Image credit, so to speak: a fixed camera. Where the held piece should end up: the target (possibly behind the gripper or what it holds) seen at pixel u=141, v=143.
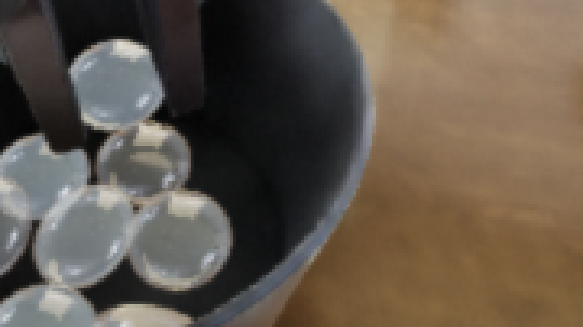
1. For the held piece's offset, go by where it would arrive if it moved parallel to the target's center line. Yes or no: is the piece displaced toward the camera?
No
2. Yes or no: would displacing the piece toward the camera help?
Yes
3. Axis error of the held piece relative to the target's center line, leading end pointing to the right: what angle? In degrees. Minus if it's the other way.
4
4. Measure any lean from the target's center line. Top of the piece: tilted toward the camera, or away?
Toward
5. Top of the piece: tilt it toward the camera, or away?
Away
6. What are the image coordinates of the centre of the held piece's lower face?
(118, 94)
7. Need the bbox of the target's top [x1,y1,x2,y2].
[112, 121, 170, 166]
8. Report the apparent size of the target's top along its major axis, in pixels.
59 px
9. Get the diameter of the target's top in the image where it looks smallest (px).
43 px
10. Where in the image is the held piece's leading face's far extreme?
(114, 58)
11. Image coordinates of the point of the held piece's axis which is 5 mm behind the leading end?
(114, 78)
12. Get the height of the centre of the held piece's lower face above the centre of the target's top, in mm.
10.6 mm
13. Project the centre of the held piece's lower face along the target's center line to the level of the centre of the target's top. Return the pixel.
(123, 132)
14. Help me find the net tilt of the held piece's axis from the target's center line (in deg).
10 deg
